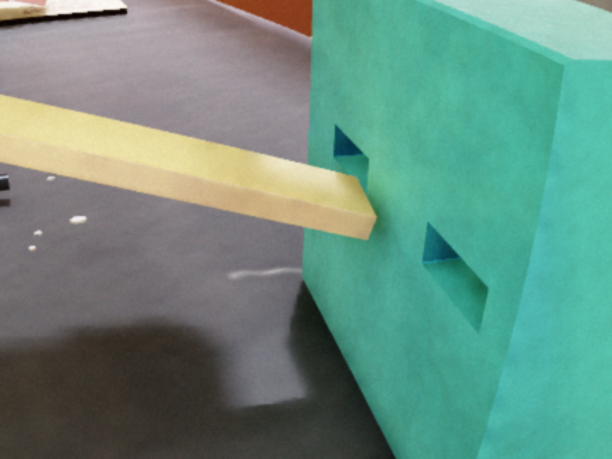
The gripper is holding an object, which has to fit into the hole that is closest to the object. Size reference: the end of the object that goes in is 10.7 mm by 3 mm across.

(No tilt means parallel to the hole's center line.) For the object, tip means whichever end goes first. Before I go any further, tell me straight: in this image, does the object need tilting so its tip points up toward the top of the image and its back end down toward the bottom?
Yes

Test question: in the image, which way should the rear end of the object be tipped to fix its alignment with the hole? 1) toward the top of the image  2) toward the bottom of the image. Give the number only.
2

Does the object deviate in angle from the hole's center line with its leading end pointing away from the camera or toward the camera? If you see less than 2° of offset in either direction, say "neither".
away

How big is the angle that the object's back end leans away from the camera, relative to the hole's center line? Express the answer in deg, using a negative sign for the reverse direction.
-4

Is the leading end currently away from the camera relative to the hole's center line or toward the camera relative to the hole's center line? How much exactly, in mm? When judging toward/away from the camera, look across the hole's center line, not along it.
6.1 mm toward

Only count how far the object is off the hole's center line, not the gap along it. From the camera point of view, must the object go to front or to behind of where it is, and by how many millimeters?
To behind, 6.1 mm

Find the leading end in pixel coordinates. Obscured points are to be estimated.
[364, 207]

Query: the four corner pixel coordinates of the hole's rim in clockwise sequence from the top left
[335, 123], [369, 159], [366, 196], [333, 157]

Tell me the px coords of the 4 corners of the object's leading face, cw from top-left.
[356, 176], [382, 218], [372, 241], [348, 198]

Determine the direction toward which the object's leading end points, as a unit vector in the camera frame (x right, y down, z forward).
[0.96, 0.21, 0.19]

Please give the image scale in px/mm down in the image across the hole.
8.1

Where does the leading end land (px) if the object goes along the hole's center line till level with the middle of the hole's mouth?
[371, 207]

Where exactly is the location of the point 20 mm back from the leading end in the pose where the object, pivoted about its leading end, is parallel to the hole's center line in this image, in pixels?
[192, 223]
